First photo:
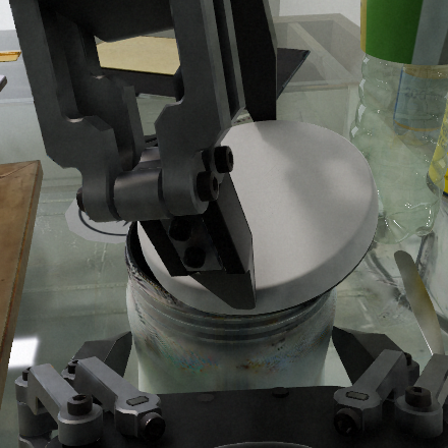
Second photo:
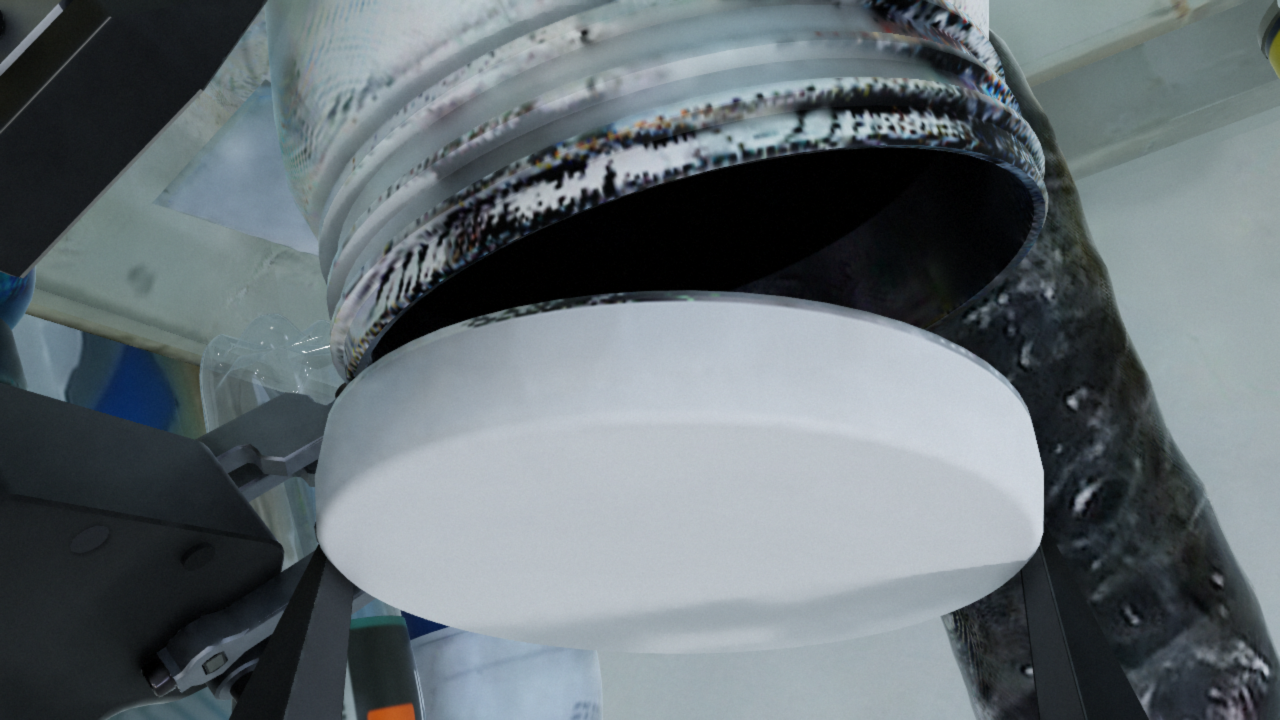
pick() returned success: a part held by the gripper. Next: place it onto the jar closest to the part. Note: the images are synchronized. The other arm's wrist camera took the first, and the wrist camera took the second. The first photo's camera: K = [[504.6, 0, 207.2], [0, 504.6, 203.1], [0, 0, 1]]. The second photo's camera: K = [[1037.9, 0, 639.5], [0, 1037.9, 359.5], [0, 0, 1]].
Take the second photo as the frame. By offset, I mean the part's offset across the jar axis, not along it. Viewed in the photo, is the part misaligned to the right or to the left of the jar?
Left

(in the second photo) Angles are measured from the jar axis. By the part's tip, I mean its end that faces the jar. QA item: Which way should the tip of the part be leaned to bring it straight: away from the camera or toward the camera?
The tip should be leaned 12° toward the camera.

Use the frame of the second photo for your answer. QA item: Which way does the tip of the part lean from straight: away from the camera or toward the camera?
The tip leans 12° away from the camera.

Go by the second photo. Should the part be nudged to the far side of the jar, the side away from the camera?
No

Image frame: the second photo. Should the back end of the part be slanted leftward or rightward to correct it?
It should be slanted rightward.

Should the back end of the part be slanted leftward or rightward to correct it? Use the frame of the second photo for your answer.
It should be slanted rightward.
